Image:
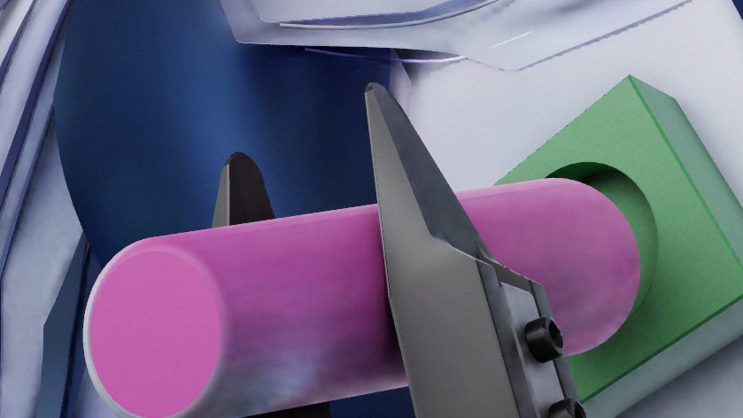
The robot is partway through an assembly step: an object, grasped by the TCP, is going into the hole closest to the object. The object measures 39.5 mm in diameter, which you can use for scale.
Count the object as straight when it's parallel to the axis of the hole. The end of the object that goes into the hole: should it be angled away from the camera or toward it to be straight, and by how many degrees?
Toward the camera, 18°
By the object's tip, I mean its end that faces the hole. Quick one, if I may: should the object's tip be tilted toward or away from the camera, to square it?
Toward
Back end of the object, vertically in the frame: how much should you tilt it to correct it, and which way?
6°, up
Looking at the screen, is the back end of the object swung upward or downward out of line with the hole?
downward
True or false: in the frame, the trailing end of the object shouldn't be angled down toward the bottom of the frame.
True
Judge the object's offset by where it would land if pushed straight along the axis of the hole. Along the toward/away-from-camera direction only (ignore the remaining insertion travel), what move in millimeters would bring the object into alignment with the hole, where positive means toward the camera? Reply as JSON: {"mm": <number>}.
{"mm": -8.1}
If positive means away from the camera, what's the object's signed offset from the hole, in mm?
-8.1 mm
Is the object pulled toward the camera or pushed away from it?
pulled
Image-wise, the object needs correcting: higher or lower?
Higher
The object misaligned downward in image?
Yes
